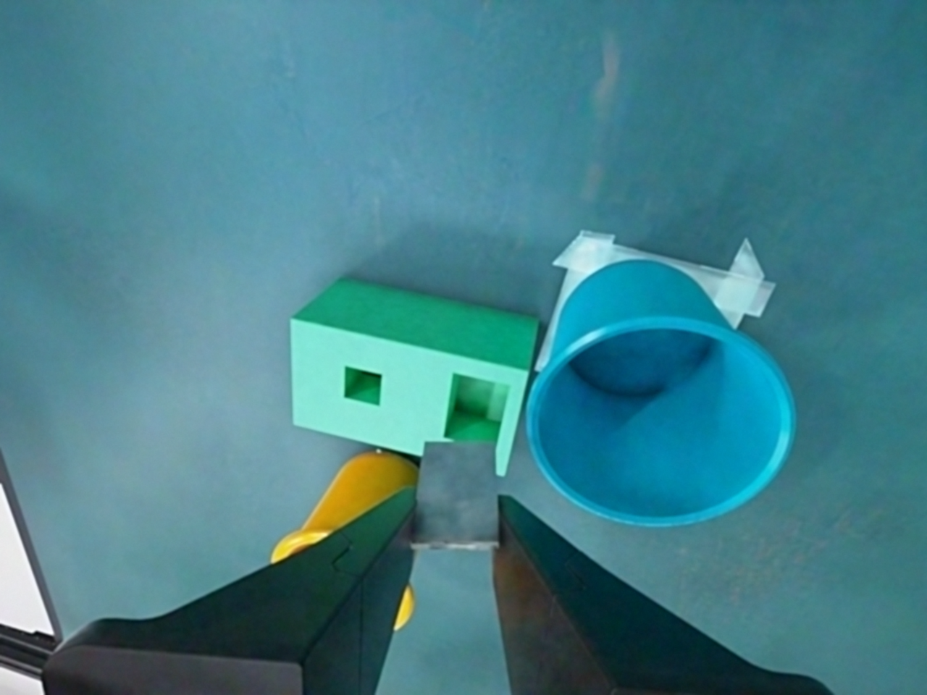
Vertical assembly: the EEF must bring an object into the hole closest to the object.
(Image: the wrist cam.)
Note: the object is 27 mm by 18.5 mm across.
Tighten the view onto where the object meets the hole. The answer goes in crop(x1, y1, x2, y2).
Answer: crop(250, 190, 680, 620)
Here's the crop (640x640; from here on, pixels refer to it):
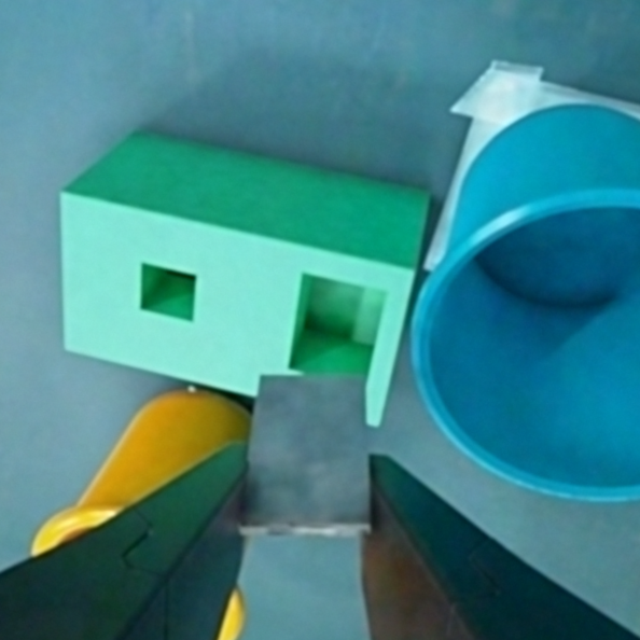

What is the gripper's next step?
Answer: Tilt the object's rear end 11 degrees left and 4 degrees towards the camera, pivoting on its leading end. Turn it 8 degrees clockwise, as seen from its rear end. Shift the object 2 mm left and 9 mm away from the camera. Then push it straight in.

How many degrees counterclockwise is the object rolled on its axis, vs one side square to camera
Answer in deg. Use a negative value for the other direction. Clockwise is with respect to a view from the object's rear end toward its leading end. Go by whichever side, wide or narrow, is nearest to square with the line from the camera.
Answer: 3

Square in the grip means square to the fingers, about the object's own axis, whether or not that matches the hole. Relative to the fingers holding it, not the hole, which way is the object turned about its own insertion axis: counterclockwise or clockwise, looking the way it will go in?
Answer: Counterclockwise

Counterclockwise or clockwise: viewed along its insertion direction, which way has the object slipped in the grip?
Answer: It has slipped counterclockwise in the grip.
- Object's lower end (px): (314, 427)
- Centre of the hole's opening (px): (335, 331)
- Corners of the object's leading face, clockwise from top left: (259, 372), (366, 373), (364, 476), (267, 475)
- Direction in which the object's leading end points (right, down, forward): [0.04, -0.56, 0.83]
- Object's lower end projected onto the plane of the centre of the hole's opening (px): (351, 305)
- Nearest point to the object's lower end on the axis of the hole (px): (294, 457)
